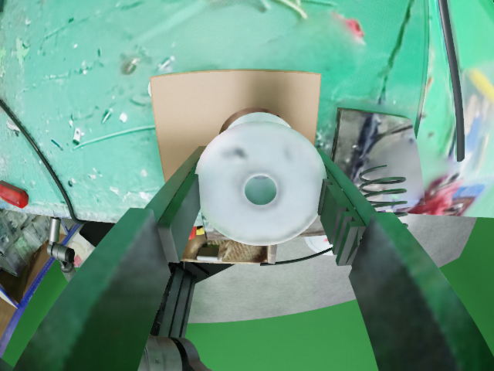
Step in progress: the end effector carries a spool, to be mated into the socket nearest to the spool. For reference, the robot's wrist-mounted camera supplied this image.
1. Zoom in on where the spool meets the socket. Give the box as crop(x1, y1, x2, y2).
crop(150, 110, 340, 300)
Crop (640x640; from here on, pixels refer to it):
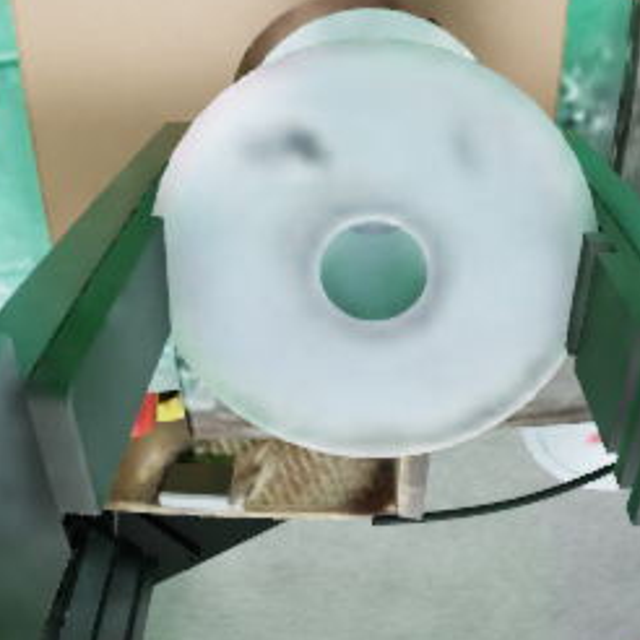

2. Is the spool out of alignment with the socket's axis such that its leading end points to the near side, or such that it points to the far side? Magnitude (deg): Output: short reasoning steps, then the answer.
If it were straight, the spool would be seen about 22° from end-on
It's seen about 11° from end-on
Its back end leans 22 - 11 = 11° to the near side, so its leading end points to the far side
=> 11 degrees to the far side

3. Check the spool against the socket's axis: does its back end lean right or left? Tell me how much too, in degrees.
1 degree left
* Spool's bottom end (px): (370, 141)
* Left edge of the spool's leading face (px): (239, 151)
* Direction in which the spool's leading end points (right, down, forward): [0.04, -0.34, 0.94]
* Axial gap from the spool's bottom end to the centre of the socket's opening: 12.4 mm
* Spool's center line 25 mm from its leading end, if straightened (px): (377, 214)
